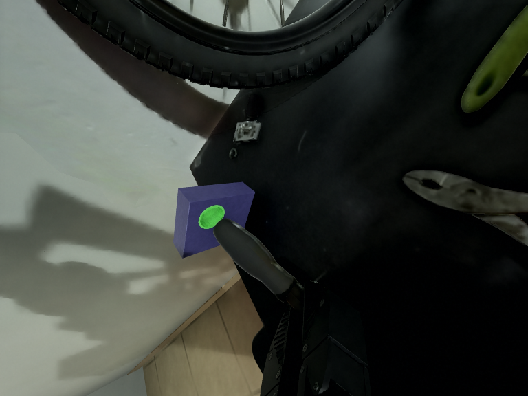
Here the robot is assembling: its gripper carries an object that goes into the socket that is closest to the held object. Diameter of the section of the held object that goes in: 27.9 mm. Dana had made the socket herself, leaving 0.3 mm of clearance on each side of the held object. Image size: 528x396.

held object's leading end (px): [219, 224]
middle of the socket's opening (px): [212, 217]
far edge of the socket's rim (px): [217, 223]
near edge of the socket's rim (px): [206, 210]
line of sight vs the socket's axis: 49 degrees
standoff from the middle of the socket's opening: 6.9 mm
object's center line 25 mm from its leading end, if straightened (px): [231, 237]
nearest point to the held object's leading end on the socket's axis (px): [215, 220]
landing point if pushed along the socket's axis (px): [216, 220]
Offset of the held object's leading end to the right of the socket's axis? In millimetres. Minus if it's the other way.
1.1
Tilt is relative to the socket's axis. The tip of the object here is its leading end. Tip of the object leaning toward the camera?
Yes
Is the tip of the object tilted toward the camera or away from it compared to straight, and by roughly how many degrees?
Toward the camera, 7°
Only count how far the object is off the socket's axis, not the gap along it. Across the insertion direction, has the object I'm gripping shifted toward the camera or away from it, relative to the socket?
It has shifted away from the camera.
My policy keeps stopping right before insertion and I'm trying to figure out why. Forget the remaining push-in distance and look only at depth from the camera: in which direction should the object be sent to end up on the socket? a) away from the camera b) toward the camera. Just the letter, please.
b
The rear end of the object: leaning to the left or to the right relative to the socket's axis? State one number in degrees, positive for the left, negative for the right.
-3
